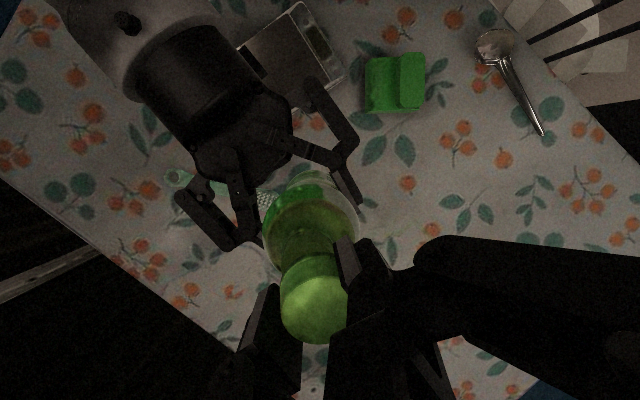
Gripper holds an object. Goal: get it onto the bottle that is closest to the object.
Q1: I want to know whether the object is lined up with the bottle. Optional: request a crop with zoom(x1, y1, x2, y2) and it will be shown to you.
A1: zoom(270, 220, 400, 350)
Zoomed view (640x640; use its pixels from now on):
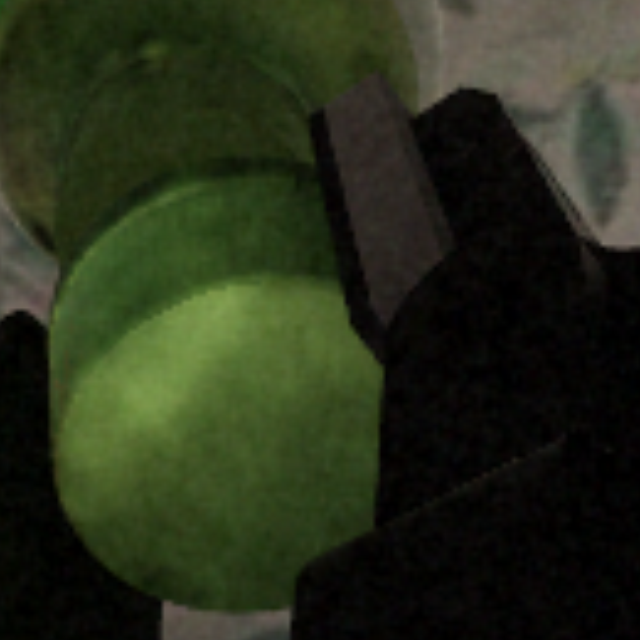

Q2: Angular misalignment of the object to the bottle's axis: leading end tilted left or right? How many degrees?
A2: Left, 7°

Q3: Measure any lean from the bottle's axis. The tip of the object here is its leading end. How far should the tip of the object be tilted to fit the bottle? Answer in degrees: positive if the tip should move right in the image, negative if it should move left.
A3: +7°

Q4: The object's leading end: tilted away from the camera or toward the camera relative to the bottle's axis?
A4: Toward

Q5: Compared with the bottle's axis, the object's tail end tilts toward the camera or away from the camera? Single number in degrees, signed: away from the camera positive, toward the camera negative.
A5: +10
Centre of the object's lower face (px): [236, 318]
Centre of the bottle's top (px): [188, 235]
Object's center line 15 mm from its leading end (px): [259, 441]
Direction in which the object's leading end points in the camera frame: [-0.12, -0.34, 0.93]
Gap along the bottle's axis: 18.3 mm
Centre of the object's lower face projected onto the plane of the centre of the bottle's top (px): [237, 231]
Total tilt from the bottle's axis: 12°
